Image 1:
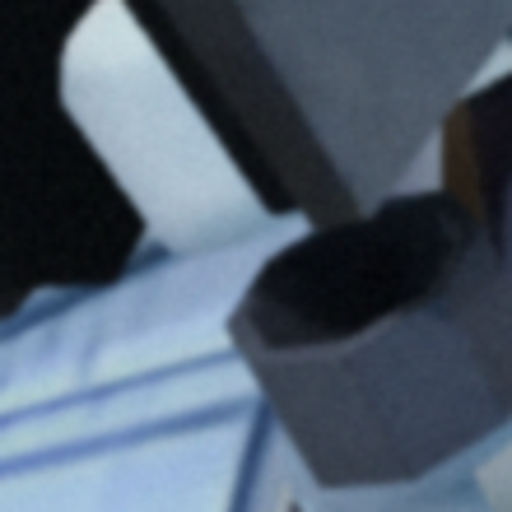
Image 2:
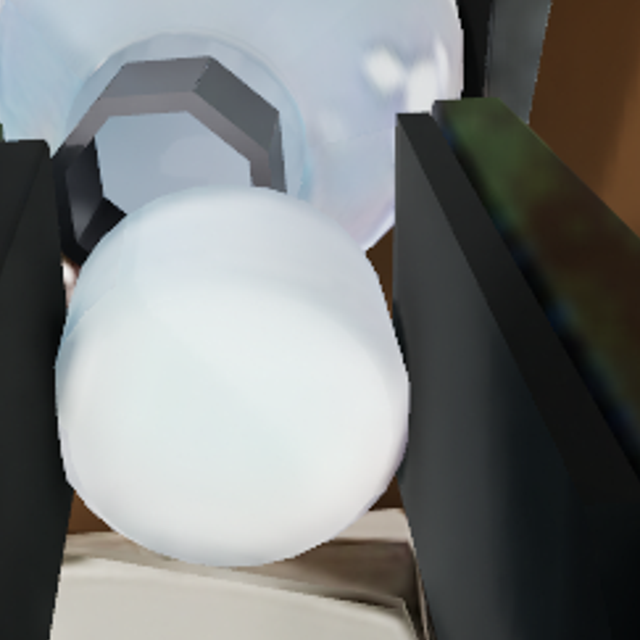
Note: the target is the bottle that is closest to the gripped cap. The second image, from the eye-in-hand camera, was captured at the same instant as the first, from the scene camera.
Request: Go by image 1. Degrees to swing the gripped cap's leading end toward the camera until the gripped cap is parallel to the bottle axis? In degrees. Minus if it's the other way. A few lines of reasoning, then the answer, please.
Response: If it were straight, the gripped cap would be seen about 66° from end-on
It's seen about 71° from end-on
Its rear end leans 71 - 66 = 5° away from the camera, so its leading end points toward the camera
Answer: -5
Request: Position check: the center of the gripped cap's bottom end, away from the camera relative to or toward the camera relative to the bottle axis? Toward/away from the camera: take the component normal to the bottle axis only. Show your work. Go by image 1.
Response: Image 1: leading end at (306, 140), bottle at (352, 274)
Image 2: leading end at (227, 333), bottle at (160, 204)
Let g be the gap along the axis, d the offset away from image 1's camera, and s the offset to the right in image 1
s ≈ 1.5 mm
In image 1 it looks 8.5 mm out along the axis: 0.9 g + 0.44 d = 8.5
In image 2 it looks 7.8 mm across the axis (right is positive): 0.93 d - 0.35 s = 7.8
Solving: g = 5.1 mm, d = 9.0 mm
Answer: away
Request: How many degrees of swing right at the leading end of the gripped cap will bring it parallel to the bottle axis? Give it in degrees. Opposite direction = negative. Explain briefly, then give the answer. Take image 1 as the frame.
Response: Leading end at (306, 140)
10 mm back along its center line: (218, 12)
If it were straight, that would be at (234, 7)
The difference has a component of 16.8 px left
At about 16.27 px/mm, that's 16.8 / 16.27 = 1.0 mm
Its rear end leans asin(1.0 / 10) = 6° that way, so its leading end points right
Answer: -6
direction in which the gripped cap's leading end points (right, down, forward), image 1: [0.55, 0.81, 0.19]
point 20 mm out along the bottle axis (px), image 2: (100, 341)
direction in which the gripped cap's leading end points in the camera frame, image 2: [0.03, -0.39, 0.92]
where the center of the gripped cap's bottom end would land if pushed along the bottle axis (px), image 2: (235, 299)
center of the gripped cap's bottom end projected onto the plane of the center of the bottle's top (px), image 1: (342, 206)
